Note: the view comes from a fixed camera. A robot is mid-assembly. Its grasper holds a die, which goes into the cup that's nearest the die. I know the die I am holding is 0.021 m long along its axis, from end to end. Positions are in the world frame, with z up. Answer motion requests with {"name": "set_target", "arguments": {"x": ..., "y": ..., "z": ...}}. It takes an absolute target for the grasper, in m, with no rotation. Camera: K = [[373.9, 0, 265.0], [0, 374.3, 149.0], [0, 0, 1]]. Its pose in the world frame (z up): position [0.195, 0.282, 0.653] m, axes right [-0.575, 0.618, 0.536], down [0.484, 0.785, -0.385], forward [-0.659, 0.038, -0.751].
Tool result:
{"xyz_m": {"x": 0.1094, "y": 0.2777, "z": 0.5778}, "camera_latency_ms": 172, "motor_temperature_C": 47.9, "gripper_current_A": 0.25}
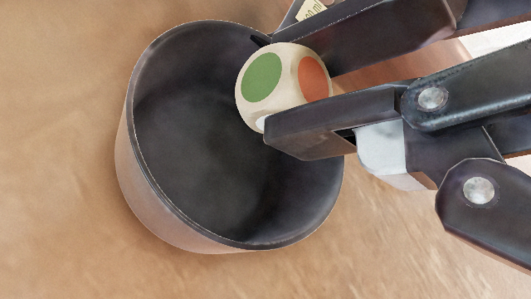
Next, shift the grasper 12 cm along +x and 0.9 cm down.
{"name": "set_target", "arguments": {"x": 0.2294, "y": 0.2777, "z": 0.5688}}
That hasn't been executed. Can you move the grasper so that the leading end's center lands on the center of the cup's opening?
{"name": "set_target", "arguments": {"x": 0.1073, "y": 0.2815, "z": 0.5675}}
